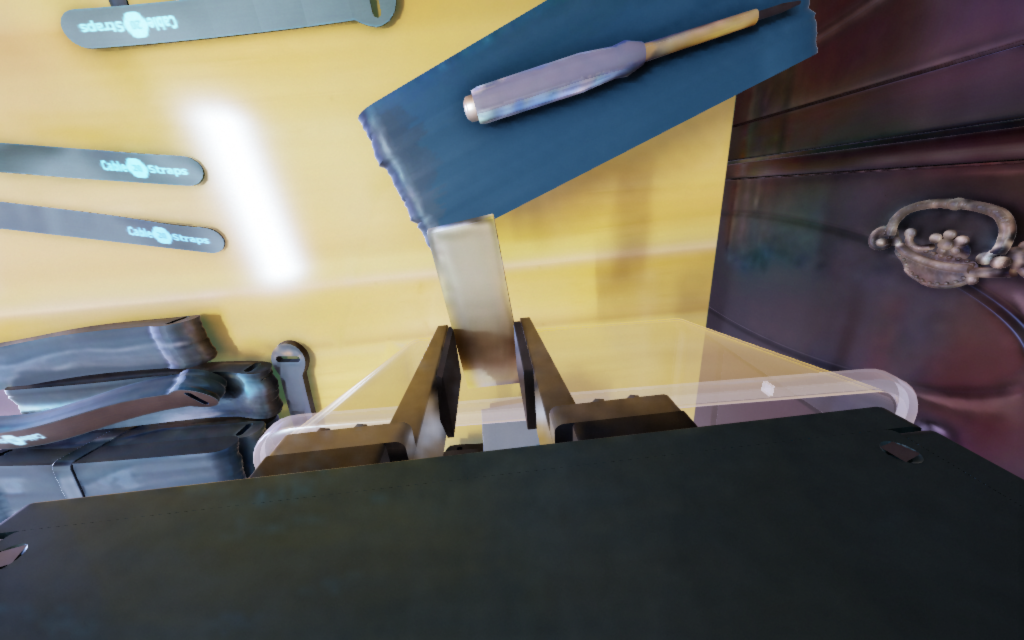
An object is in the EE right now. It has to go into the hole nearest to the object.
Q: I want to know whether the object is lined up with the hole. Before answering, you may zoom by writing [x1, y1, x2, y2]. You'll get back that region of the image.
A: [330, 190, 670, 530]
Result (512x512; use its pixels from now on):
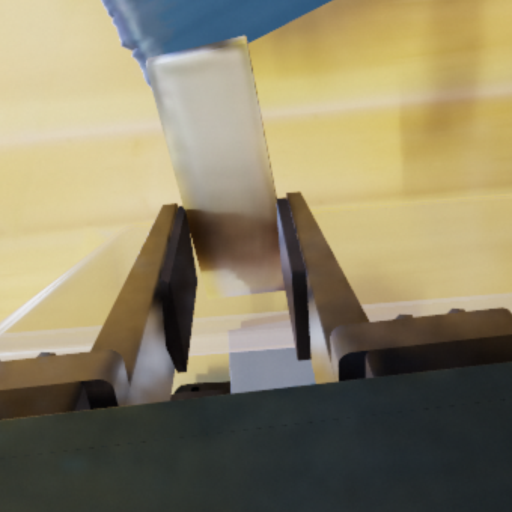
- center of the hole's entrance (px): (281, 396)
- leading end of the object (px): (251, 292)
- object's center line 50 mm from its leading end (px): (223, 173)
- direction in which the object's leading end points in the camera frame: [0.11, 0.74, 0.66]
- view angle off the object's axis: 38 degrees
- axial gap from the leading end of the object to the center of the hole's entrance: 92.8 mm
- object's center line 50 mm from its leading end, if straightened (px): (212, 186)
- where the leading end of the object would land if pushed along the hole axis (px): (291, 400)

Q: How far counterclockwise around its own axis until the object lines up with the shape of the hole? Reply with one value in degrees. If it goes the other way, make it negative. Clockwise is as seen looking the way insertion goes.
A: 0

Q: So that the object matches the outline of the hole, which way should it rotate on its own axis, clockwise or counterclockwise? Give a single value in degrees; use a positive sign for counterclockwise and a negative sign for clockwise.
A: 0

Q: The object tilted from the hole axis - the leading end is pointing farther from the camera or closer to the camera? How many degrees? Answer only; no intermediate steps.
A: closer, 4 degrees

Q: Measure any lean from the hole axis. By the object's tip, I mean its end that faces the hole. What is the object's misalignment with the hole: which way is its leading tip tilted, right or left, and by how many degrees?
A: Left, 5 degrees

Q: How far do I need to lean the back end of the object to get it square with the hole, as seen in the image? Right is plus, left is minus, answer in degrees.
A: -5°

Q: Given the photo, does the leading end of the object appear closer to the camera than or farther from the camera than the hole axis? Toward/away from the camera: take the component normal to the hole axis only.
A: closer

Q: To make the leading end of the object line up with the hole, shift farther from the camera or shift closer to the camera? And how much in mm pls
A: farther, 3.4 mm
